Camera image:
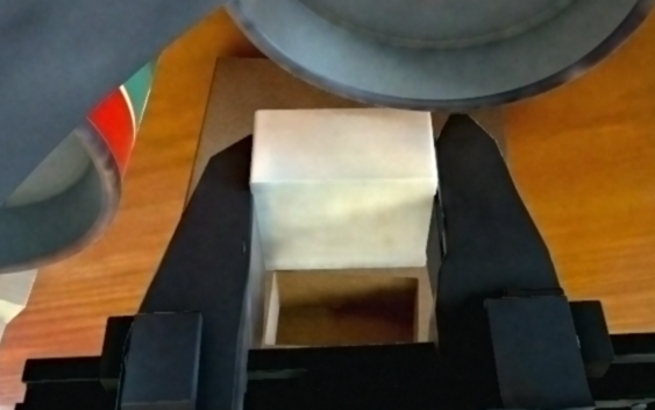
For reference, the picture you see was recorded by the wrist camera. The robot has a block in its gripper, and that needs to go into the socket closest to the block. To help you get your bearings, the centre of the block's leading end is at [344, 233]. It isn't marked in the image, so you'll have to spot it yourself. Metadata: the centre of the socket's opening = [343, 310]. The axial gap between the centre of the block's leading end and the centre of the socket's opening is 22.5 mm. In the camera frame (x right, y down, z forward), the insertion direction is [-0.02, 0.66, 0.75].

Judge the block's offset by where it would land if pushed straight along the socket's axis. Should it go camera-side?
Yes.

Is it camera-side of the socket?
No.

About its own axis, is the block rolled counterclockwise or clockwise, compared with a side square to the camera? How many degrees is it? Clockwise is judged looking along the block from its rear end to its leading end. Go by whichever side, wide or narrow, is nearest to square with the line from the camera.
0 deg

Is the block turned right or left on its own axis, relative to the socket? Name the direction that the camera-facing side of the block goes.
right

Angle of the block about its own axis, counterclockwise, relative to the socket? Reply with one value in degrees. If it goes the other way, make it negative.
5

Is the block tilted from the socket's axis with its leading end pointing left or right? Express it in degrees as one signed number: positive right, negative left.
0
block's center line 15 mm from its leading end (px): [343, 190]
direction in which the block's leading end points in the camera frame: [-0.02, 0.67, 0.74]
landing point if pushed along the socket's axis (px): [344, 285]
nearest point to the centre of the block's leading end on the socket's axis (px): [343, 259]
